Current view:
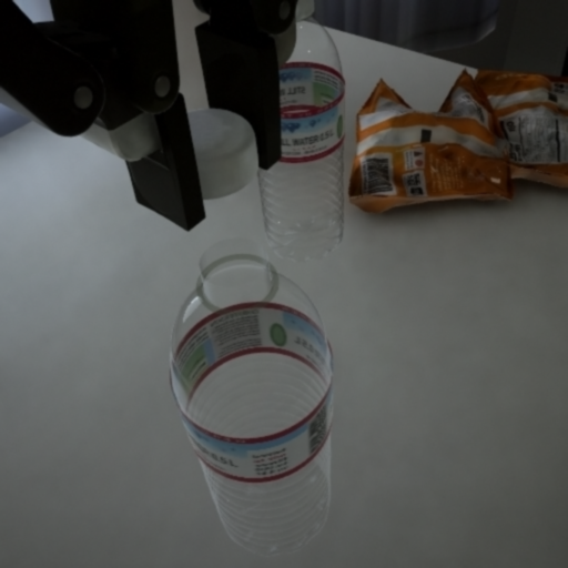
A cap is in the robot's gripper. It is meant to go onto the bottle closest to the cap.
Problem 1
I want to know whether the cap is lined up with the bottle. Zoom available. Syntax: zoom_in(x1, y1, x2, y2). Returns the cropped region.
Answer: zoom_in(40, 40, 320, 320)
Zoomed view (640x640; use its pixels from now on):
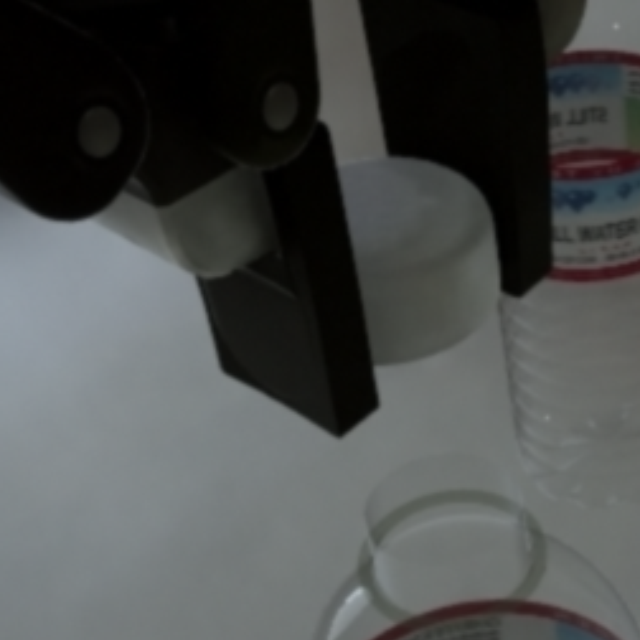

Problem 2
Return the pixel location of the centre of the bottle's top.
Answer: (442, 507)

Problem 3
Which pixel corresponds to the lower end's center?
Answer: (387, 294)

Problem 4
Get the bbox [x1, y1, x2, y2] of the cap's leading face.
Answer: [274, 228, 500, 368]

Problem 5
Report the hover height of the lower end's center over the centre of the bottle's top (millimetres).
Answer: 32.9 mm

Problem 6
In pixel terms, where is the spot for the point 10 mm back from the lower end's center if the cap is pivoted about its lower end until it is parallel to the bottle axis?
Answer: (373, 225)

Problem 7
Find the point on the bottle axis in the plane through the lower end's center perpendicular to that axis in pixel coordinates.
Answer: (406, 317)

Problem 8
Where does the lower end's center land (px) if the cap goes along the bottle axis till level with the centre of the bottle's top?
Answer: (425, 483)

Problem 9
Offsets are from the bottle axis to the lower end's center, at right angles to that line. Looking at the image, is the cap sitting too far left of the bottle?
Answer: Yes

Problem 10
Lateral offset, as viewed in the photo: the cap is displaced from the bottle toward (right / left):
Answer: Left

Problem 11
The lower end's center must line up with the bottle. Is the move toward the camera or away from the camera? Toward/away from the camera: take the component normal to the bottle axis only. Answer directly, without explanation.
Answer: Toward

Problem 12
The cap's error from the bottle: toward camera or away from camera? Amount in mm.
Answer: Away from camera, 5.4 mm.

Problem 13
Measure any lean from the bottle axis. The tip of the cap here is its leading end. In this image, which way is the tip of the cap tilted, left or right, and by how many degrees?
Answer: Left, 2 degrees

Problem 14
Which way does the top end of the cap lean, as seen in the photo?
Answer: Right

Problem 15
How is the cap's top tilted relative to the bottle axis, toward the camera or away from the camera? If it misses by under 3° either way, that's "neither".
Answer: neither
